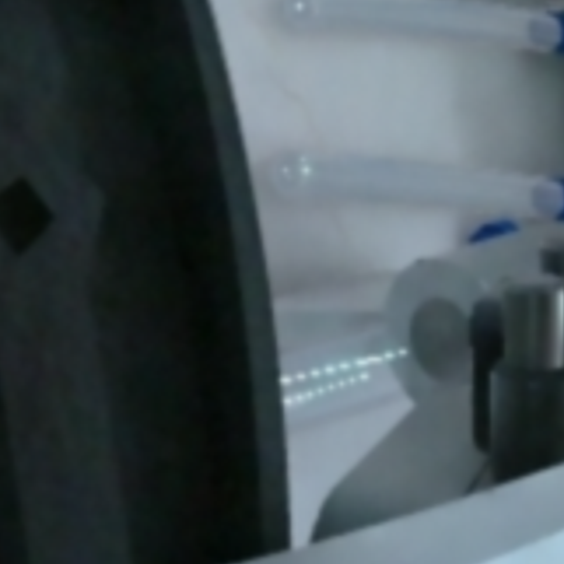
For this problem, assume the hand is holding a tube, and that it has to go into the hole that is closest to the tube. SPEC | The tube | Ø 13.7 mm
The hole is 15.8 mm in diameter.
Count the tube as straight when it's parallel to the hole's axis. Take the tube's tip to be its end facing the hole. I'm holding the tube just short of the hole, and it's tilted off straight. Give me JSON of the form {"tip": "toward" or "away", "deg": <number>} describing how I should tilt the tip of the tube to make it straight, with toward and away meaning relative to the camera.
{"tip": "away", "deg": 13}
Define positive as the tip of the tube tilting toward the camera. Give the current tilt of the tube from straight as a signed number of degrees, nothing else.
13
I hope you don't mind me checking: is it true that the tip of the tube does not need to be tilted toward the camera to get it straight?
Yes
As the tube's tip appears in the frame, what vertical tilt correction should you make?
Tip tilted up
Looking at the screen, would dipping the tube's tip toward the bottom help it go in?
No
